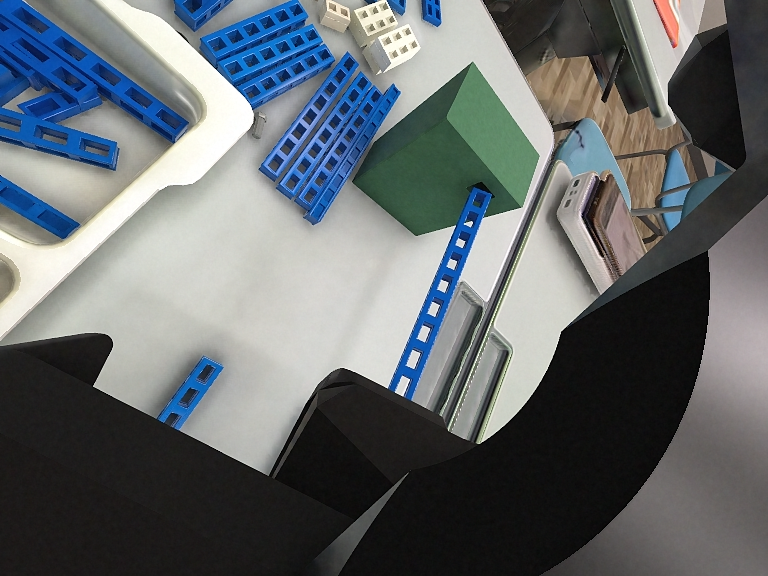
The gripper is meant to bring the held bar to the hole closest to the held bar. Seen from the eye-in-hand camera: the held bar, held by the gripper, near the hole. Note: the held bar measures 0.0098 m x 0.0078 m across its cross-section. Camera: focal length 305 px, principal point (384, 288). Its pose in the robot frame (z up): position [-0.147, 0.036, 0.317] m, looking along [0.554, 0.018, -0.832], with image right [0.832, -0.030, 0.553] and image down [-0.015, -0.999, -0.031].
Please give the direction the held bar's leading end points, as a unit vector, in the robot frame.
[0.51, 0.86, 0.01]
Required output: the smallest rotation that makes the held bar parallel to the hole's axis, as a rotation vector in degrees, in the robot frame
[0, 0, 0]
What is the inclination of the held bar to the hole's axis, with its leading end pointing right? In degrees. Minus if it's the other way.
+1
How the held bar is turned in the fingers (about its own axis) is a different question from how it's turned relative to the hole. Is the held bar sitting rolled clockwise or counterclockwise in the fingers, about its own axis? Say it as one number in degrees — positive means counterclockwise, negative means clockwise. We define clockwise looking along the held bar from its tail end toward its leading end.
+5
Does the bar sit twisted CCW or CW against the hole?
It sits twisted 33° CCW.
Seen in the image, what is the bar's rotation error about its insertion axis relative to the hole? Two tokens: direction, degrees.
anticlockwise 33
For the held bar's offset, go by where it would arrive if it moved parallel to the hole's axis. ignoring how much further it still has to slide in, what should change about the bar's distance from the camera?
make it farther
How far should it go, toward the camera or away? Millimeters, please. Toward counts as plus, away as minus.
-2.7 mm
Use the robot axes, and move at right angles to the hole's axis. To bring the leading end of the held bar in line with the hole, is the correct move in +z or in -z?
-z
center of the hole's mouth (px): (480, 192)
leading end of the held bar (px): (480, 194)
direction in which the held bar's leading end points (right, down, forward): [0.41, -0.86, 0.29]
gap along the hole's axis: 3.7 mm
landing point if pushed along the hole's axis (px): (482, 189)
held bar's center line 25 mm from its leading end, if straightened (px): (464, 236)
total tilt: 1 deg
